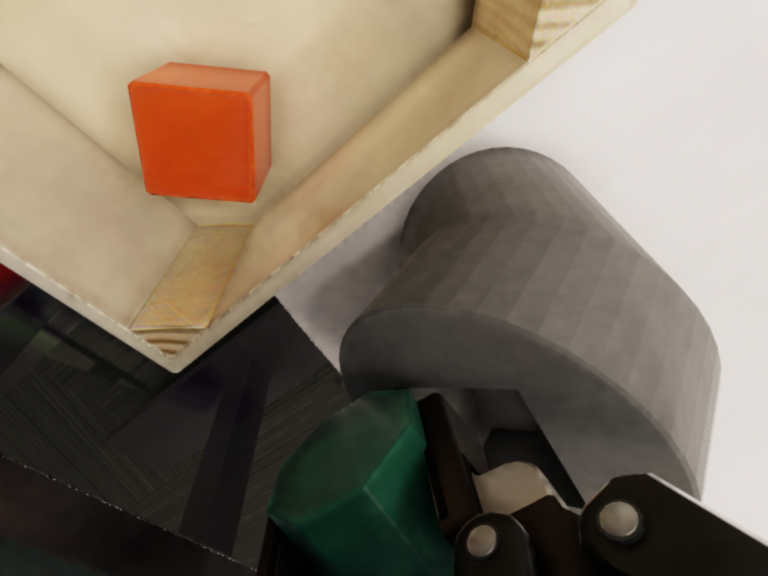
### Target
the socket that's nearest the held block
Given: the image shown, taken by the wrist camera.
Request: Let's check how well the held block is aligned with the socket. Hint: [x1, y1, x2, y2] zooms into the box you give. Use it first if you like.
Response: [250, 146, 680, 576]
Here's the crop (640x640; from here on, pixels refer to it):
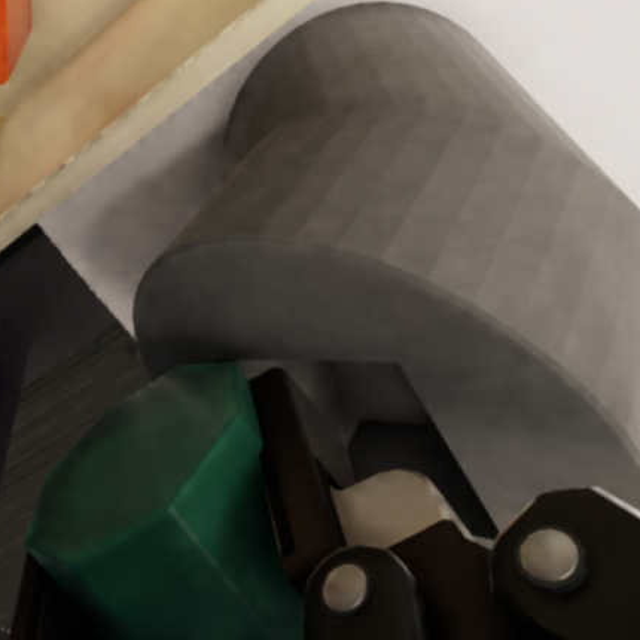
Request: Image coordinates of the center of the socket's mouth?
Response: (350, 445)
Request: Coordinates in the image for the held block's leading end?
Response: (271, 451)
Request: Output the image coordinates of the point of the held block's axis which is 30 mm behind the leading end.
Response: (160, 608)
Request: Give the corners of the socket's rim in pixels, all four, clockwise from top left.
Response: (210, 357), (397, 362), (508, 544), (317, 504)
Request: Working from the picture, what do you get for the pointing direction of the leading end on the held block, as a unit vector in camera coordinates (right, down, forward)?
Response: [0.59, -0.56, 0.57]
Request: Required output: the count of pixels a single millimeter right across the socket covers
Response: 6.1
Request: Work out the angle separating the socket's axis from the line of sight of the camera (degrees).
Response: 62°
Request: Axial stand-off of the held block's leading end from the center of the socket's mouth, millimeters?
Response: 9 mm
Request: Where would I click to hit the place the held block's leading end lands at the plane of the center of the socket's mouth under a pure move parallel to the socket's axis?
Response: (295, 409)
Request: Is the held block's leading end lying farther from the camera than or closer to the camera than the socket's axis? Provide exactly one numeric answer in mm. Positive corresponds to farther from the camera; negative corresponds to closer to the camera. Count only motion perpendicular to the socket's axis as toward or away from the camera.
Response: -1
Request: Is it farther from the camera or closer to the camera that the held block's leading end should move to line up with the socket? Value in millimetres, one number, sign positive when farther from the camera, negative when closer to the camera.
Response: 1
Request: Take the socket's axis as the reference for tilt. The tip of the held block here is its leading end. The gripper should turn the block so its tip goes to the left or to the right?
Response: So the tip goes to the left.
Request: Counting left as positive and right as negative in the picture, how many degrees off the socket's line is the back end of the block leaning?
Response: 5°
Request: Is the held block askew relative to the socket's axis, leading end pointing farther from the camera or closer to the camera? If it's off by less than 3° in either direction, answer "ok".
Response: ok
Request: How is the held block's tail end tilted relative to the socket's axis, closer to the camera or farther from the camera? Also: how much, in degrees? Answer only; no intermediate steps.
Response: 0°
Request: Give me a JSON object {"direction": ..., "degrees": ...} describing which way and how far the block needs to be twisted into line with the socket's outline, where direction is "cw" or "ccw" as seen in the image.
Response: {"direction": "cw", "degrees": 7}
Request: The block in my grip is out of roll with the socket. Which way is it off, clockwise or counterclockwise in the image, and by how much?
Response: Counterclockwise, by 7°.
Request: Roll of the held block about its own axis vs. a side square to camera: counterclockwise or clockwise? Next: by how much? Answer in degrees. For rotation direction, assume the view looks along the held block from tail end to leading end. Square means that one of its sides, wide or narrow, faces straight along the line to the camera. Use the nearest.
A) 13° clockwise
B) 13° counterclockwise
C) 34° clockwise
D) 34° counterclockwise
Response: C
